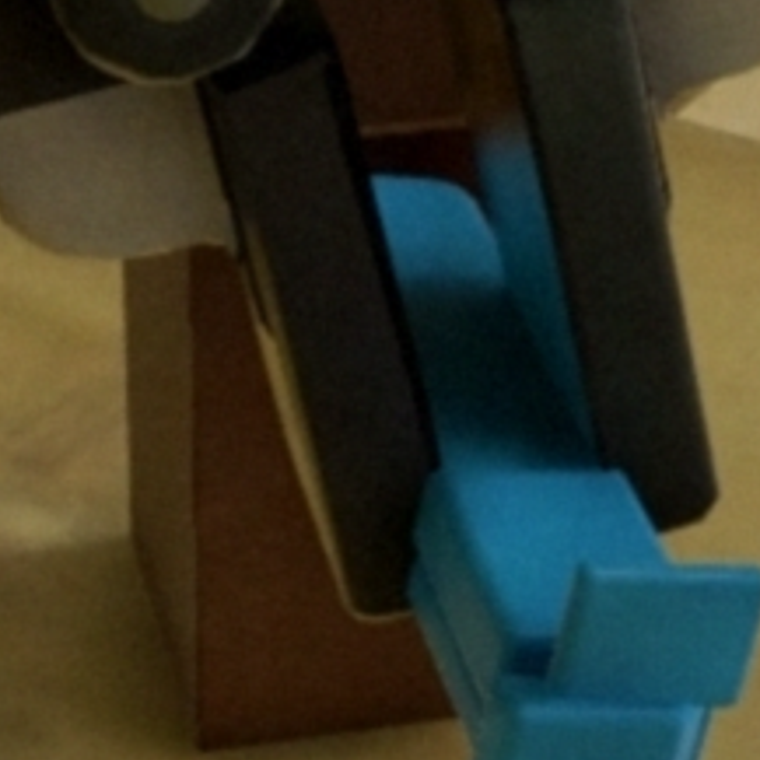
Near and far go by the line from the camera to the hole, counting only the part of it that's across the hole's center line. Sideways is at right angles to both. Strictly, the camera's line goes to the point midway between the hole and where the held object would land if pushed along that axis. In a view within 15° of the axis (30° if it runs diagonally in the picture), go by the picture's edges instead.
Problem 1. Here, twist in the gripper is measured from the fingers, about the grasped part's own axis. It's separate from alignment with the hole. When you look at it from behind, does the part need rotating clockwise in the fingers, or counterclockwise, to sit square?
counterclockwise
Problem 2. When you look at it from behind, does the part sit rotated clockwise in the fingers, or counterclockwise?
clockwise
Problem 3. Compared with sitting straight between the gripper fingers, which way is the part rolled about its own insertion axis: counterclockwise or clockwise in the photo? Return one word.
clockwise
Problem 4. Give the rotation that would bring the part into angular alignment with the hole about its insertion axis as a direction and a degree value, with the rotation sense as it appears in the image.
anticlockwise 10 deg
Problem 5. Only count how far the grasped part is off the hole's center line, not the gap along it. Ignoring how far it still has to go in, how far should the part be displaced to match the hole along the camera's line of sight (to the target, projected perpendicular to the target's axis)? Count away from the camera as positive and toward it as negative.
+3.6 mm
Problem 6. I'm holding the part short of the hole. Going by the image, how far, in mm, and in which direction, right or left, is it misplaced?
3.9 mm, left
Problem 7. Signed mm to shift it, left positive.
-3.9 mm
